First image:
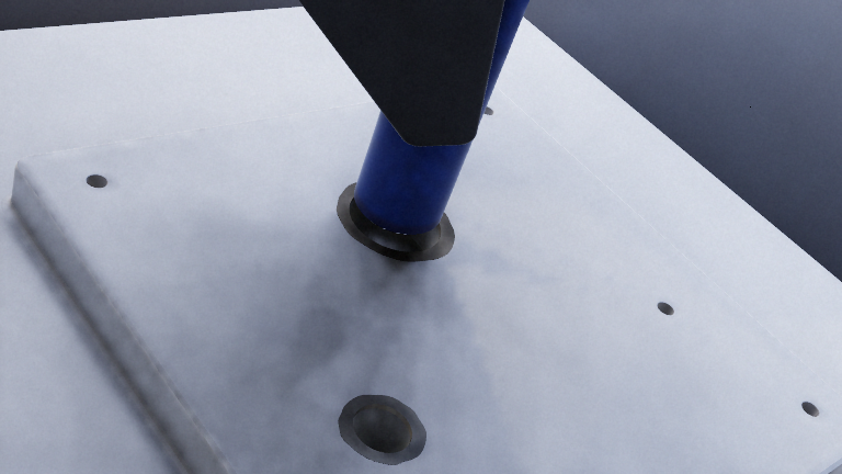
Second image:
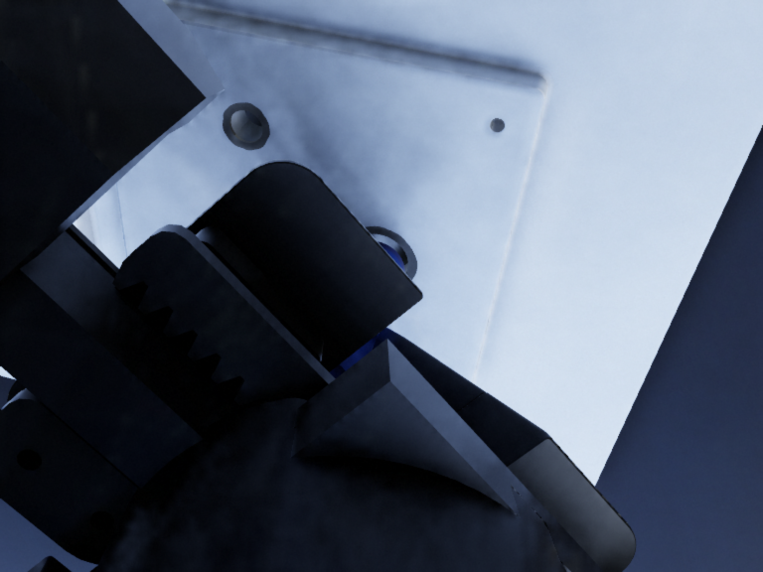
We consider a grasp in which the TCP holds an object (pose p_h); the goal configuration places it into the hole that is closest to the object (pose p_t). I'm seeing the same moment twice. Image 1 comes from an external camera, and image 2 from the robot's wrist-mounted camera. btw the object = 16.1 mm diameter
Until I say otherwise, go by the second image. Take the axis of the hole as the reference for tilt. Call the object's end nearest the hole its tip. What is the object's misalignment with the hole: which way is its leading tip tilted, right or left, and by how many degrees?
Right, 2 degrees
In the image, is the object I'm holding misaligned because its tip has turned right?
Yes
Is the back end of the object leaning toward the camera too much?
Yes
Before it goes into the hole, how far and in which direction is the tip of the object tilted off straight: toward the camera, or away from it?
3° away from the camera
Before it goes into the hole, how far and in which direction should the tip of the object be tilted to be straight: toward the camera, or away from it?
3° toward the camera
